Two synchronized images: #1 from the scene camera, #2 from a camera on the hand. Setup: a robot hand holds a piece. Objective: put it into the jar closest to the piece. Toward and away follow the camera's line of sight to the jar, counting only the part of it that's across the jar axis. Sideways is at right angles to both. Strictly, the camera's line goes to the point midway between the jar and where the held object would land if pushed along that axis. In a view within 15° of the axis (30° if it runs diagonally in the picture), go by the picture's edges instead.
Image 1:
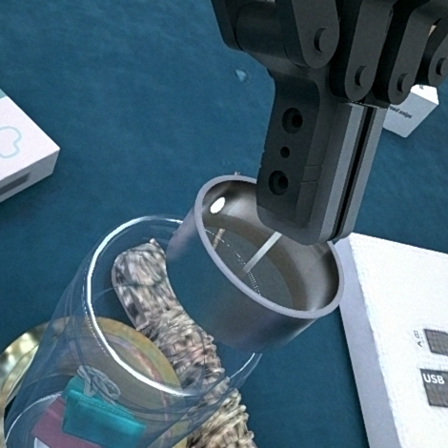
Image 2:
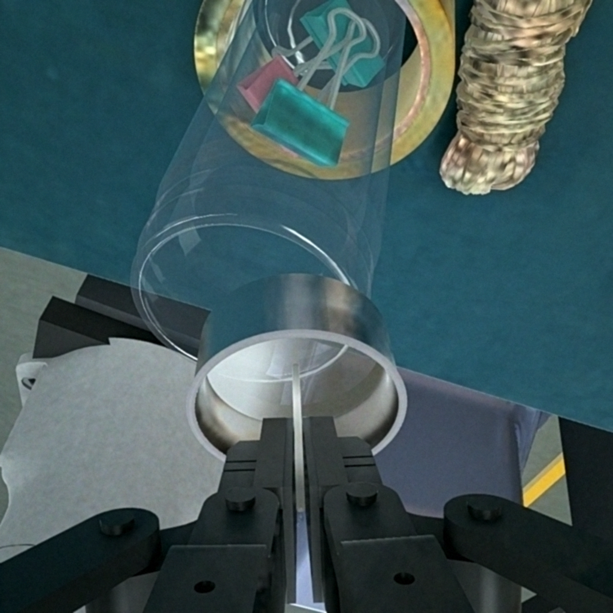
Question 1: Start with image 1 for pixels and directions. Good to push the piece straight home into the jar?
No. Swing the piece's rear end 11.4° toward the camera, pivoting on its leading end. Shift the piece 10 mm left and 11 mm toward the camera. Then slide it straight in.

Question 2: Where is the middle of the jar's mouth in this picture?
(181, 295)

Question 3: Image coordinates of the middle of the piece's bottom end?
(233, 282)

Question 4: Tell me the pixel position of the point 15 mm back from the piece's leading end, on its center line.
(260, 253)

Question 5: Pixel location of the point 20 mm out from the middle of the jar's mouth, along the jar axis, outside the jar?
(206, 263)

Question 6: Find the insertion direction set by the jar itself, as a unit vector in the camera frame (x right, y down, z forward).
[-0.38, 0.60, 0.70]

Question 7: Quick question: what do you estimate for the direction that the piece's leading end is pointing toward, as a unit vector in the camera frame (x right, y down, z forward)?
[-0.49, 0.68, 0.55]

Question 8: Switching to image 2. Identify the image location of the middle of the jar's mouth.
(245, 309)

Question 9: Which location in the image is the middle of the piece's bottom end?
(294, 346)

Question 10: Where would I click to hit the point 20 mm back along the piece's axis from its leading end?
(297, 406)

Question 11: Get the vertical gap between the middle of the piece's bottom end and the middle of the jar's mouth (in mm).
8

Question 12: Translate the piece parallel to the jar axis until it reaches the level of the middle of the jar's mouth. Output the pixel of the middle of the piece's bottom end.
(299, 324)

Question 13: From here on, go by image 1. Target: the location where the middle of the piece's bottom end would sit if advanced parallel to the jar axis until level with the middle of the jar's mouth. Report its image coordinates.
(223, 294)
